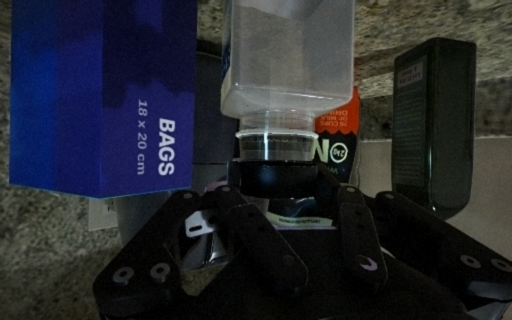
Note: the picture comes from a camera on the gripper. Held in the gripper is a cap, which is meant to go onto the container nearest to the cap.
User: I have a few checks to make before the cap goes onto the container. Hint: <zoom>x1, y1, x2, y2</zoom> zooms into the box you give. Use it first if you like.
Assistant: <zoom>200, 110, 350, 260</zoom>
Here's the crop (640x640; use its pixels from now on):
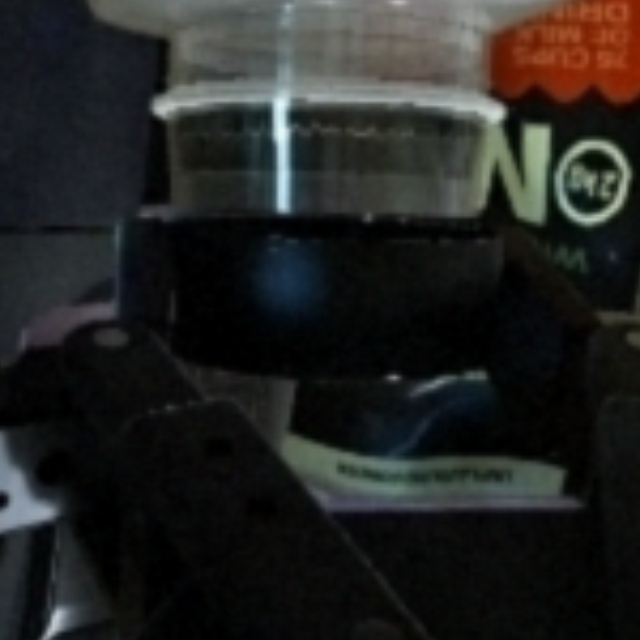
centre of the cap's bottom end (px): (327, 228)
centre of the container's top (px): (323, 213)
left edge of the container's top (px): (171, 209)
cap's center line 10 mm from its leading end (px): (324, 289)
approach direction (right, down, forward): [0.03, -1.00, 0.01]
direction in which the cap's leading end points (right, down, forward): [0.03, -1.00, -0.05]
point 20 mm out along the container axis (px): (319, 338)
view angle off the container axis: 90°
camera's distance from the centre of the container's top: 16.4 cm
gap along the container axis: 2.3 mm
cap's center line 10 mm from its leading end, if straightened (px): (325, 290)
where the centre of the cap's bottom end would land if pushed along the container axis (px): (327, 213)

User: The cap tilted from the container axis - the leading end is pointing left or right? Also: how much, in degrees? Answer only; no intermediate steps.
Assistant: 0°

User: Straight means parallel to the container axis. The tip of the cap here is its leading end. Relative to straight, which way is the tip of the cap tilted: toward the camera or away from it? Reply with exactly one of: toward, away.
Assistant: toward

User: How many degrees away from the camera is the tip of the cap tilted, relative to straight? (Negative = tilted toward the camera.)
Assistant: -3°
